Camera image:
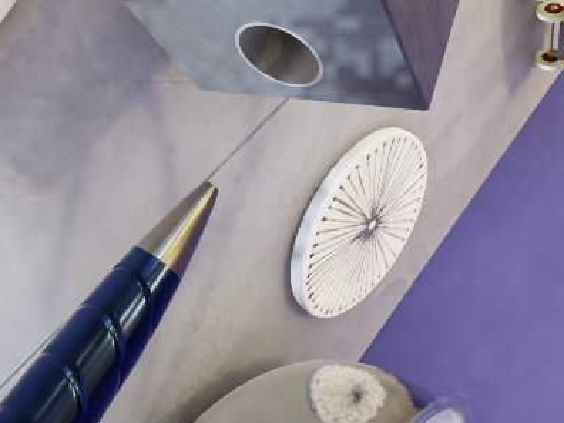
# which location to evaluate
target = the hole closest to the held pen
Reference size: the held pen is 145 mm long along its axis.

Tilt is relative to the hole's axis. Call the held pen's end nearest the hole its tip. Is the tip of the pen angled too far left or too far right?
Too far right
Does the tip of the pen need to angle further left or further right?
Further left
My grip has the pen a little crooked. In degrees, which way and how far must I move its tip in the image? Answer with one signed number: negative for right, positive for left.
8.2°
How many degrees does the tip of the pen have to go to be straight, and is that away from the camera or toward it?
5.8°, toward the camera
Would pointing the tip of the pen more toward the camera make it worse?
No
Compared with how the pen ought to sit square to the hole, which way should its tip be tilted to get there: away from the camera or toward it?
Toward it
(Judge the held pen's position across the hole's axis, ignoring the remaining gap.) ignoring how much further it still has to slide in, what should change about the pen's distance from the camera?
make it closer
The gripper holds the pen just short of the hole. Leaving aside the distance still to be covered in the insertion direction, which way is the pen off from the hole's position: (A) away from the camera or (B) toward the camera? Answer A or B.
A
